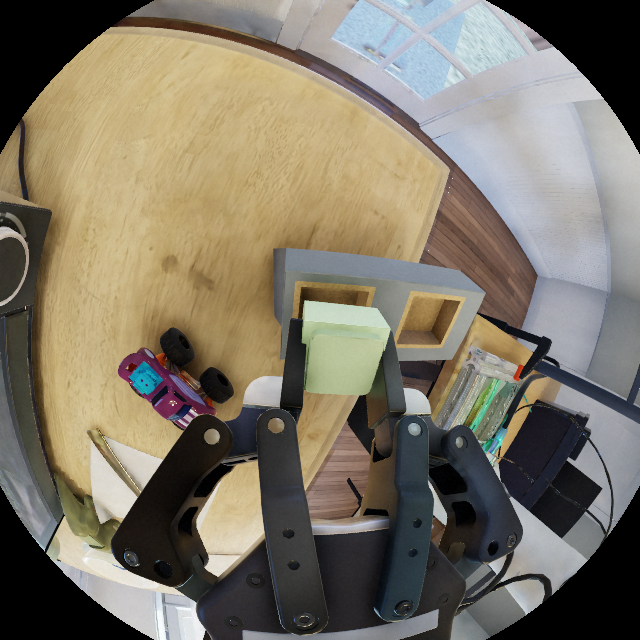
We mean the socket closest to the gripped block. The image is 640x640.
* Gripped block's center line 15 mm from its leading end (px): [340, 355]
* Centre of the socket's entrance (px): [330, 317]
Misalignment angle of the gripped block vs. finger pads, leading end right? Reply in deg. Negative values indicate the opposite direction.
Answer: 0
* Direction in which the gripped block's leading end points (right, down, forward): [-0.06, -0.43, 0.90]
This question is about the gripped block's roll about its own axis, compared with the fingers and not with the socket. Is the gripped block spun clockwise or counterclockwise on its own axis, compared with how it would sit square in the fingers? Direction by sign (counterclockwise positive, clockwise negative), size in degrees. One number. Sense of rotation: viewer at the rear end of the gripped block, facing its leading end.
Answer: 1
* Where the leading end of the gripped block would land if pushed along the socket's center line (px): [331, 317]
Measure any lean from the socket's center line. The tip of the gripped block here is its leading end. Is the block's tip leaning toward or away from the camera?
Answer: It's leaning away from the camera.
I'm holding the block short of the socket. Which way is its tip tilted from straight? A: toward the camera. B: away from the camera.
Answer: B
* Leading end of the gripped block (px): [336, 336]
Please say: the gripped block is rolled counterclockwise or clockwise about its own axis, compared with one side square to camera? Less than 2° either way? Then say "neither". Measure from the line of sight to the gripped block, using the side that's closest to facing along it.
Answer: Clockwise
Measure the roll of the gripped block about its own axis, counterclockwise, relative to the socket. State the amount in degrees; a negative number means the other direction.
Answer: -1
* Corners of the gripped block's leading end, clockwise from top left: [304, 300], [377, 308], [362, 367], [297, 362]
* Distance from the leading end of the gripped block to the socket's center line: 0.3 mm
